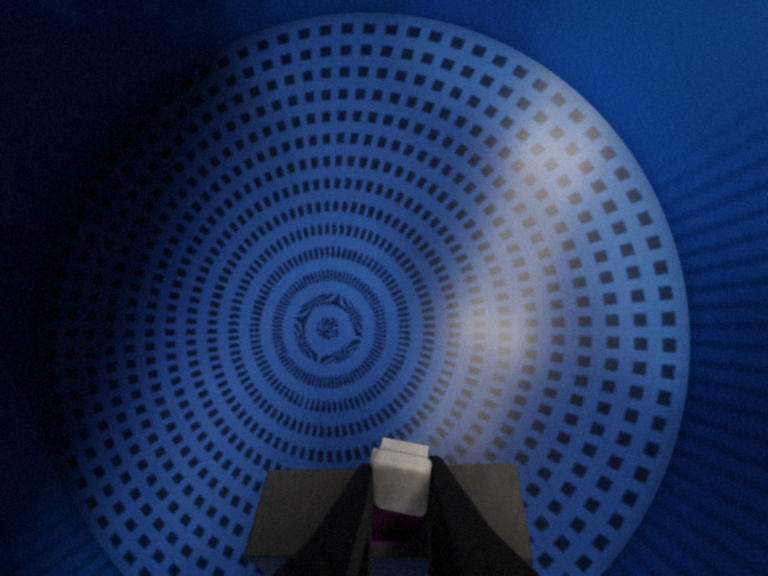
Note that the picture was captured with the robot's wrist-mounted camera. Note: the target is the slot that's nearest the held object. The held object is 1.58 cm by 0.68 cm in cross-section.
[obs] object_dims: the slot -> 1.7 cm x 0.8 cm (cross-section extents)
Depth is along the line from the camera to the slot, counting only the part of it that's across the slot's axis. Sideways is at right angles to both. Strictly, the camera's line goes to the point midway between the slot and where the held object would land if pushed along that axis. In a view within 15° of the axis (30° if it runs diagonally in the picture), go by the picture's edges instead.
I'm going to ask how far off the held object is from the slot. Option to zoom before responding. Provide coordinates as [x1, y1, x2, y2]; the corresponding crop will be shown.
[350, 416, 510, 576]
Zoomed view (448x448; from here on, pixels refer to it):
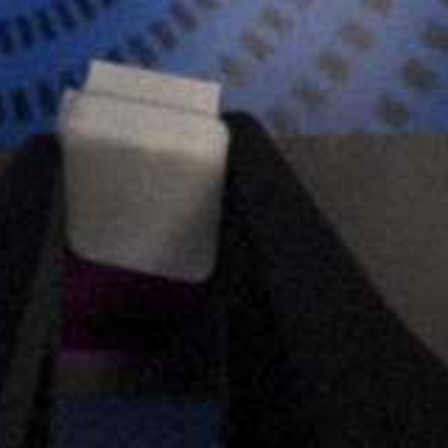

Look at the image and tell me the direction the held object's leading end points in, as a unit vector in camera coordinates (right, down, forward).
[0.01, 0.78, 0.63]

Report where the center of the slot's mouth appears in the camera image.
(102, 305)

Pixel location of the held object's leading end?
(144, 238)

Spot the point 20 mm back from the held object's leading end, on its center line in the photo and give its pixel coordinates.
(147, 127)

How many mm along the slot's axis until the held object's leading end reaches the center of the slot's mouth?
9 mm

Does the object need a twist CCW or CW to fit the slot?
It needs an 8° twist CCW.

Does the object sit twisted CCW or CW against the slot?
It sits twisted 8° CW.

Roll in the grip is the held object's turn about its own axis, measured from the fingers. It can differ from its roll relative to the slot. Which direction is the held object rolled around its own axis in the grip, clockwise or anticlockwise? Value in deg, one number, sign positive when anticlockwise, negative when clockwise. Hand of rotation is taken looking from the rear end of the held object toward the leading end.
-10

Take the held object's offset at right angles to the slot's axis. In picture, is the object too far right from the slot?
Yes

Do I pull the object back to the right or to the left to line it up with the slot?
left

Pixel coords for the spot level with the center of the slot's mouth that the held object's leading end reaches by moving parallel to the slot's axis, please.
(159, 275)
